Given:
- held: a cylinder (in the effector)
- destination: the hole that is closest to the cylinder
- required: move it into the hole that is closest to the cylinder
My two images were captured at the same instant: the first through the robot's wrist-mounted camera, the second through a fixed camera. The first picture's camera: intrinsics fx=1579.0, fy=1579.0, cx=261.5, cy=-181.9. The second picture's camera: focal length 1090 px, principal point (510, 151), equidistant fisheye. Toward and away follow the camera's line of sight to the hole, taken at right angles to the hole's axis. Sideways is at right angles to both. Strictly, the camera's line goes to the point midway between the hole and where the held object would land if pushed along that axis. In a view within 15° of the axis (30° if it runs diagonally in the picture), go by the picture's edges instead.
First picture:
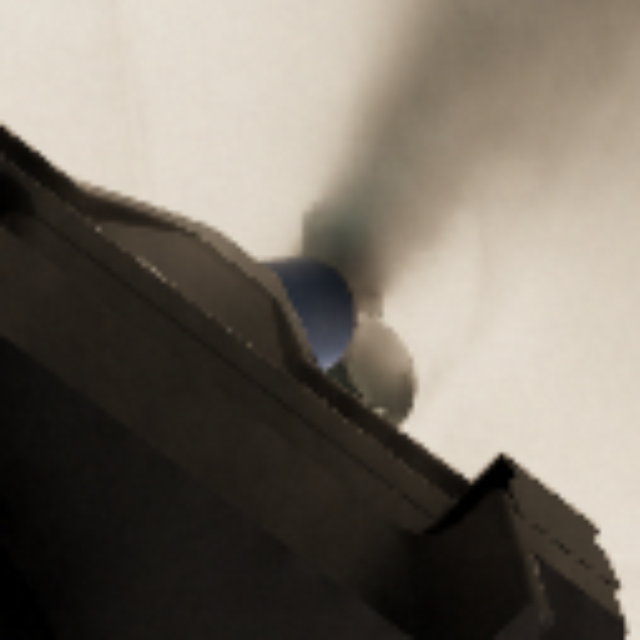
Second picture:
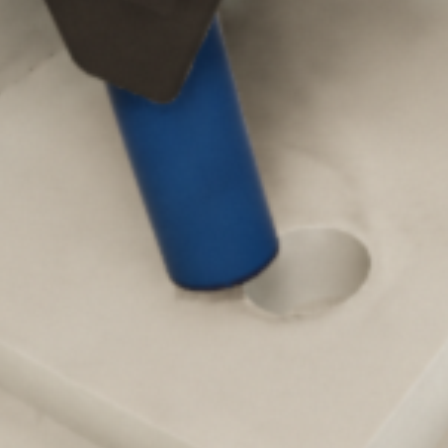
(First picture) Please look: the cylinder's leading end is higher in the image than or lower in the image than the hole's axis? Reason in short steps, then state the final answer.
Leading end at (305, 314), hole at (357, 376)
Gap along the axis ≈ 2.5 mm
Pushed straight in, it lands at (313, 311)
Its miss has a component of 78.8 px up in the image
Scale that way ≈ 7.53 px/mm
Offset = 78.8 / 7.53 = 10.5 mm
Answer: Higher
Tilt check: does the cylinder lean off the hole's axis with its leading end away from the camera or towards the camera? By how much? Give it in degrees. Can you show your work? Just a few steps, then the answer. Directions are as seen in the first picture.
Leading end at (305, 314)
10 mm back along its center line: (276, 319)
If it were straight, that would be at (271, 329)
The difference has a component of 7.8 px towards the camera
At about 6.54 px/mm, that's 7.8 / 6.54 = 1.2 mm
Its rear end leans asin(1.2 / 10) = 7° that way, so its leading end points away from the camera
Answer: Away, 7°
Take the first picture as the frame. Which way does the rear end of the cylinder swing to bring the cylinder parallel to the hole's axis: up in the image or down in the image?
Down
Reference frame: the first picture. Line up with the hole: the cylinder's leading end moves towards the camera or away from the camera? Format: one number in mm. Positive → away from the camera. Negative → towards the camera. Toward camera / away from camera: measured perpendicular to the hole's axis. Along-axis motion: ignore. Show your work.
The first picture: leading end at (305, 314), hole at (357, 376)
The second picture: leading end at (224, 259), hole at (305, 268)
Let g be the gap along the axis, d the offset away from the first picture's camera, and s the offset downward in the first picture
s ≈ -10.5 mm
In the first picture it looks 2.5 mm out along the axis: 0.47 g + 0.88 d + 0.04 s = 2.5
In the second picture it looks 3.6 mm out along the axis: 0.76 g - 0.59 d - 0.28 s = 3.6
Solving: g = 2.4 mm, d = 2.0 mm
Answer: -2.0
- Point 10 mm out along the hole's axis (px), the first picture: (326, 394)
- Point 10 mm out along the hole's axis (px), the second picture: (291, 210)
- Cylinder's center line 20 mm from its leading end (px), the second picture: (182, 126)
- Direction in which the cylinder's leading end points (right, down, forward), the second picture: [0.13, 0.87, 0.48]
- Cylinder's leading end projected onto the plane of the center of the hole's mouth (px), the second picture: (228, 273)
